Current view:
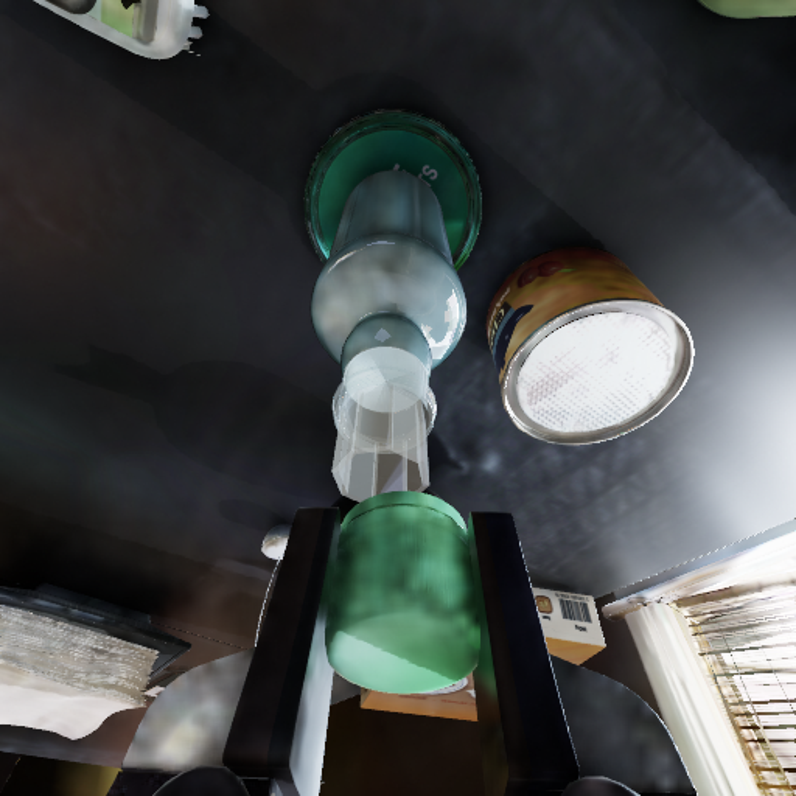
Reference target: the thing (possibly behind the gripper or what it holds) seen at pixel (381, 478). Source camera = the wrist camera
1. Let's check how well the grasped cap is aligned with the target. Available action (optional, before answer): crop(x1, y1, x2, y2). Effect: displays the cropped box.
crop(220, 350, 640, 770)
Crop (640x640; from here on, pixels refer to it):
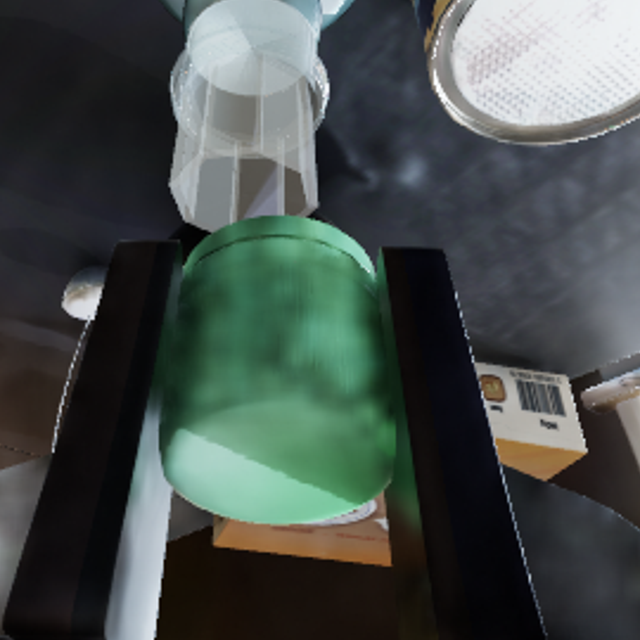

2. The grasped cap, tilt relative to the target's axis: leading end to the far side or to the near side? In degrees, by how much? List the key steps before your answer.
If it were straight, the grasped cap would be seen about 58° from end-on
It's seen about 49° from end-on
Its back end leans 58 - 49 = 9° to the near side, so its leading end points to the far side
Final answer: 9° to the far side

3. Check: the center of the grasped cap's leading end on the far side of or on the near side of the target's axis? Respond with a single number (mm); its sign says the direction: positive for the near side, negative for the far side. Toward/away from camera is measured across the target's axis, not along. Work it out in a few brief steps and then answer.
Leading end at (278, 286), target at (244, 196)
Gap along the axis ≈ 10.9 mm
Pushed straight on, it lands at (278, 217)
Its miss has a component of 19.8 px to the far side
Scale that way ≈ 4.57 px/mm
Offset = 19.8 / 4.57 = 4.3 mm
Final answer: -4.3
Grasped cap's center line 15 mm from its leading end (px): (278, 395)
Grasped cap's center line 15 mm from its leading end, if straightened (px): (278, 406)
